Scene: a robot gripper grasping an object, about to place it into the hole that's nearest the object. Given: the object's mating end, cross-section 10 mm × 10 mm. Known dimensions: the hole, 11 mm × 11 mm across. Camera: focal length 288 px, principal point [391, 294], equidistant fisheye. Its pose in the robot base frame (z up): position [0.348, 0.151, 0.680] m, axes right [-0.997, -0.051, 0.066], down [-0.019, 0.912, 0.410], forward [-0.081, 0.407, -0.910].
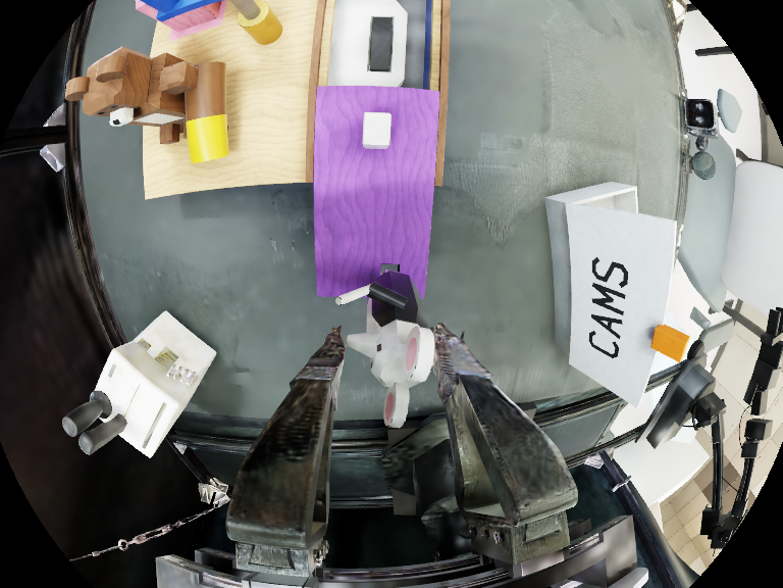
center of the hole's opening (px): [389, 272]
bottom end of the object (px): [390, 275]
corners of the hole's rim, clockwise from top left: [381, 263], [399, 264], [398, 281], [380, 280]
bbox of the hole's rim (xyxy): [380, 263, 399, 281]
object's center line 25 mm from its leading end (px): [392, 294]
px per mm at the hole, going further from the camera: 1.4
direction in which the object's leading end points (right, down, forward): [-0.06, -0.47, 0.88]
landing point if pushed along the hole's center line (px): [389, 270]
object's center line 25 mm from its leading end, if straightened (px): [393, 291]
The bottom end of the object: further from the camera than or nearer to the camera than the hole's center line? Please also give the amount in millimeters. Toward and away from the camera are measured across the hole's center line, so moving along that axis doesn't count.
2 mm nearer
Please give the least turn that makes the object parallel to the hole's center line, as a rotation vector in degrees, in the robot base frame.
[4, 0, 0]
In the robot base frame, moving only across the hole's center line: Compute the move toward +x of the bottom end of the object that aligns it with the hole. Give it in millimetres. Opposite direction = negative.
0
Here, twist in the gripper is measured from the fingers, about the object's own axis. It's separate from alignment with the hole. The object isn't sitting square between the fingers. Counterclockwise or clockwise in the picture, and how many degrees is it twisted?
Clockwise, 12°
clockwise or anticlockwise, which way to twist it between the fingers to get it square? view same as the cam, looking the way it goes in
anticlockwise
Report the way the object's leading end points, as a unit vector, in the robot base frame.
[0.00, -0.07, -1.00]
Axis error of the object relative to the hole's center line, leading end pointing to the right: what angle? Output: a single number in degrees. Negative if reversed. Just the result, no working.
1
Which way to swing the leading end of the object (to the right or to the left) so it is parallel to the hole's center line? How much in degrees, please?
1 degree left
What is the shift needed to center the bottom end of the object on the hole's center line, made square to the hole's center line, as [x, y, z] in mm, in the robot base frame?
[-0.3, 1.5, 0.0]
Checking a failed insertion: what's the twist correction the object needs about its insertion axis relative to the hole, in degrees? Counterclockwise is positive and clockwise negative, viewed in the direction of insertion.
12°
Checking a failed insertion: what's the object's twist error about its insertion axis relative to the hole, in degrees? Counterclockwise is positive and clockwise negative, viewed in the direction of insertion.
-12°
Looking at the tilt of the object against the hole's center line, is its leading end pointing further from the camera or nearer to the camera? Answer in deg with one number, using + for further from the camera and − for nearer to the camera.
-4
